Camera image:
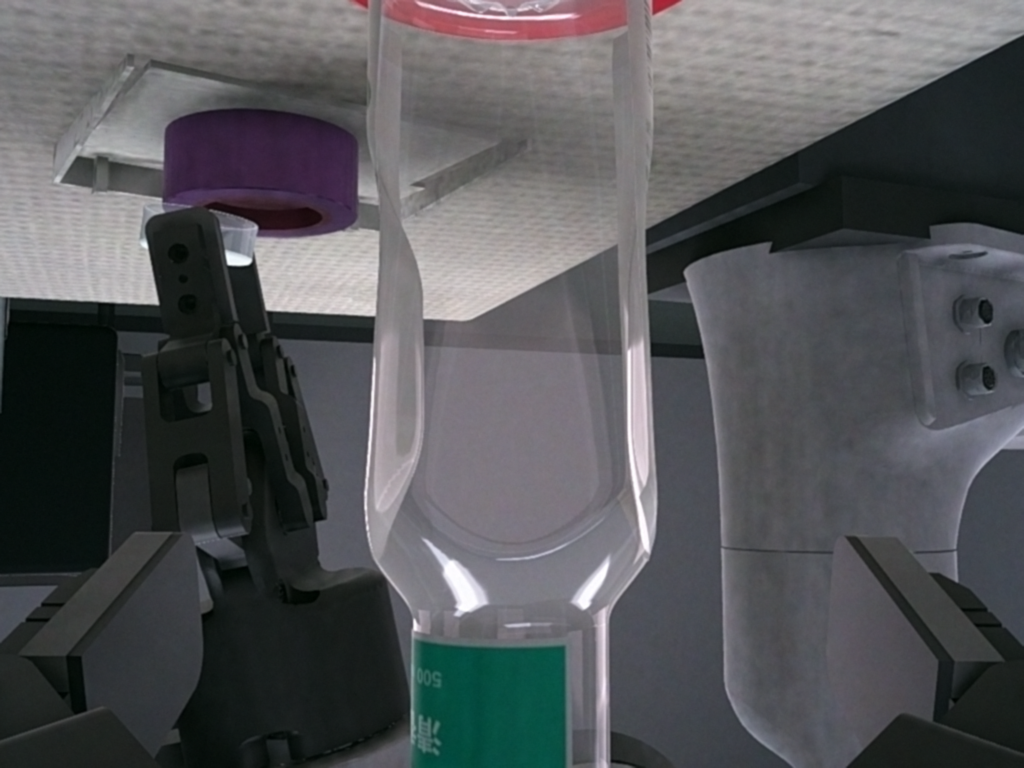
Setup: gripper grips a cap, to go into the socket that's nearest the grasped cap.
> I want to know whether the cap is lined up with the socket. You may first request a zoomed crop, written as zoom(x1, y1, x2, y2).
zoom(0, 0, 450, 450)
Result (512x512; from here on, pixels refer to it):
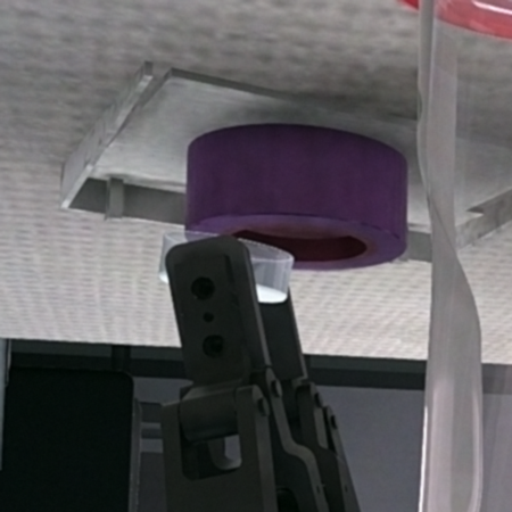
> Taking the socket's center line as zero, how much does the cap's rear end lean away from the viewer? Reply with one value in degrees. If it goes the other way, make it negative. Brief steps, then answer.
If it were straight, the cap would be seen about 76° from end-on
It's seen about 82° from end-on
Its rear end leans 82 - 76 = 6° away from the viewer, so its leading end points toward the viewer
So: +6
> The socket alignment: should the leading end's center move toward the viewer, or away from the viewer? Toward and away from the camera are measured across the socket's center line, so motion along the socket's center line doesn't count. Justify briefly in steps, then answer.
Leading end at (229, 246), socket at (297, 245)
Gap along the axis ≈ 6.6 mm
Pushed straight in, it lands at (230, 224)
Its miss has a component of 15.7 px toward the viewer
Scale that way ≈ 0.85 px/mm
Offset = 15.7 / 0.85 = 18.5 mm
So: Away
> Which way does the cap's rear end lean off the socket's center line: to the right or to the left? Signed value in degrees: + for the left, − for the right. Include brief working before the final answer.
Leading end at (229, 246)
10 mm back along its center line: (224, 279)
If it were straight, that would be at (228, 279)
The difference has a component of 4.3 px to the left
At about 3.53 px/mm, that's 4.3 / 3.53 = 1.2 mm
Its rear end leans asin(1.2 / 10) = 7° that way, so its leading end points to the right
So: +7
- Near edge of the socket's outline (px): (300, 226)
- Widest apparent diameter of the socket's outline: 140 px
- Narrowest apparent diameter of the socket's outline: 35 px
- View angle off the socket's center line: 76°
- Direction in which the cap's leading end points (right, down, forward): [0.14, -0.99, 0.04]
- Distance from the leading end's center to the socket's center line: 27.4 mm
